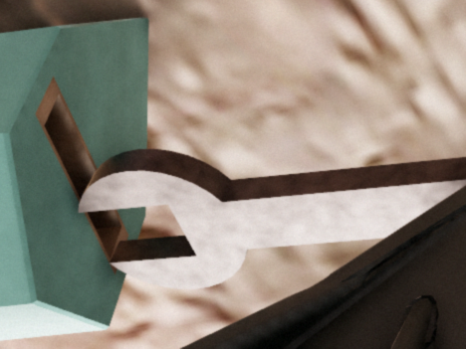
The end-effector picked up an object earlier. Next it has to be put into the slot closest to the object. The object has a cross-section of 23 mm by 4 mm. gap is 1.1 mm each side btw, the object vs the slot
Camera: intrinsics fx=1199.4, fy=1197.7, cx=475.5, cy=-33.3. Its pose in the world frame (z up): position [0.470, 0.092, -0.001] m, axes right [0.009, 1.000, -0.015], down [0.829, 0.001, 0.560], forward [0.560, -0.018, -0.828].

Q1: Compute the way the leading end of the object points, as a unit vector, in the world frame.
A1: [0.24, -0.96, -0.11]

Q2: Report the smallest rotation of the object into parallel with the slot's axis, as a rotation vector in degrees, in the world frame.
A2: [-6, -1, -5]

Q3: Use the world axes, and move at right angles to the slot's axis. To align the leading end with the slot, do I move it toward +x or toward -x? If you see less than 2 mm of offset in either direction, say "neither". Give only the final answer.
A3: -x

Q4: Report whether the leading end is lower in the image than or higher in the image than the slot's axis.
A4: lower

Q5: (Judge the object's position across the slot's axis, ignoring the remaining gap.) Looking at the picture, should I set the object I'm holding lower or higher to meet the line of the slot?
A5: higher

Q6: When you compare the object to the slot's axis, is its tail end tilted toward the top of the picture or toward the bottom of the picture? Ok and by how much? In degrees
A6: 0.9 degrees down

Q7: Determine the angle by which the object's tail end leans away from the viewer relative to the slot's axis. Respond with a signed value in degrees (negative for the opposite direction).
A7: -8.1

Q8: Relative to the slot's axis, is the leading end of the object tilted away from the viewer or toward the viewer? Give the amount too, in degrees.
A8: 8.1 degrees away

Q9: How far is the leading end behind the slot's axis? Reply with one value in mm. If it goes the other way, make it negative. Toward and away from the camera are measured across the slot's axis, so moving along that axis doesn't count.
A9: 2.1

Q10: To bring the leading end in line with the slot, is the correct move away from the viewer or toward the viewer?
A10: toward

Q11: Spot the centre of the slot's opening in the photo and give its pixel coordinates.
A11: [85, 178]

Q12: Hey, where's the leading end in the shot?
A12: [99, 227]

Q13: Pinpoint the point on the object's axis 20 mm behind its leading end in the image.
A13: [232, 215]

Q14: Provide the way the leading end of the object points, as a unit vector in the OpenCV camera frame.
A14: [-0.96, 0.13, 0.24]

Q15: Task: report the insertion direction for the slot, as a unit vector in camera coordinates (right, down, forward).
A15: [-0.99, 0.13, 0.10]

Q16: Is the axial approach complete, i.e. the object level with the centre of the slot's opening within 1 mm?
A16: yes

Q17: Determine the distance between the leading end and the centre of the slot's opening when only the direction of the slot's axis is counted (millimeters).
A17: 0.7

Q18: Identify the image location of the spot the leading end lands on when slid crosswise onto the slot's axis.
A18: [89, 178]

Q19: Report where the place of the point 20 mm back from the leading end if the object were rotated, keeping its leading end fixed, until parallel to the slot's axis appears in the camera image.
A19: [240, 211]

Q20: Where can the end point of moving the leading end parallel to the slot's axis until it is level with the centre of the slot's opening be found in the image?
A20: [94, 227]

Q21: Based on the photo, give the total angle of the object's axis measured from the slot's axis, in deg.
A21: 8.1
